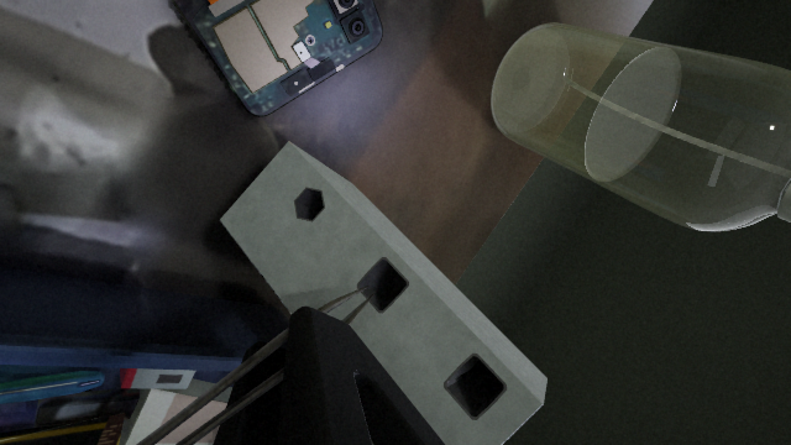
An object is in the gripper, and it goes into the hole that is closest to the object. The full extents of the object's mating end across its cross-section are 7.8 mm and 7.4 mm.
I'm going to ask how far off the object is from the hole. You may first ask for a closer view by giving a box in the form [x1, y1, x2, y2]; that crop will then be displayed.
[290, 240, 420, 370]
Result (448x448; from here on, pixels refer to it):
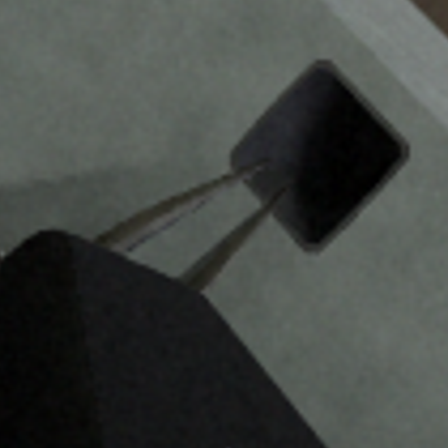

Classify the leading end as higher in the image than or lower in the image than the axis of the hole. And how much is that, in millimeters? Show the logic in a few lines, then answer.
Leading end at (278, 173), hole at (317, 155)
Gap along the axis ≈ 9.8 mm
Pushed straight in, it lands at (318, 180)
Its miss has a component of 24.3 px down in the image
Scale that way ≈ 10.29 px/mm
Offset = 24.3 / 10.29 = 2.4 mm
Answer: Lower, 2.4 mm

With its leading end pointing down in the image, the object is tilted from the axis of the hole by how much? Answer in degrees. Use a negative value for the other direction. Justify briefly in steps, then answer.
Leading end at (278, 173)
30 mm back along its center line: (174, 251)
If it were straight, that would be at (118, 146)
The difference has a component of 91.9 px down in the image
At about 13.94 px/mm, that's 91.9 / 13.94 = 6.6 mm
Its tail end leans asin(6.6 / 30) = 13° that way, so its leading end points up in the image
Answer: -13

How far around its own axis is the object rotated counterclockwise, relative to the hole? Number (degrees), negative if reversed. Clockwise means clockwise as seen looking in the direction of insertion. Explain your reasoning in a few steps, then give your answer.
Across its leading end, its midline runs from (267, 157) to (289, 189)
Matched to the hole, that would run from (264, 160) to (292, 186)
So it's rolled about 12° clockwise
Answer: -12

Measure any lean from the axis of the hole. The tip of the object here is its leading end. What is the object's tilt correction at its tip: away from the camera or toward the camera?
The tip needs 11° toward the camera.

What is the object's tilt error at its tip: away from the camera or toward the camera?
The tip is off by 11° away from the camera.

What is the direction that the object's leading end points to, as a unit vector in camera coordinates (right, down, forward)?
[0.20, -0.03, 0.98]

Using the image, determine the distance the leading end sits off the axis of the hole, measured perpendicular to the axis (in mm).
2.4 mm
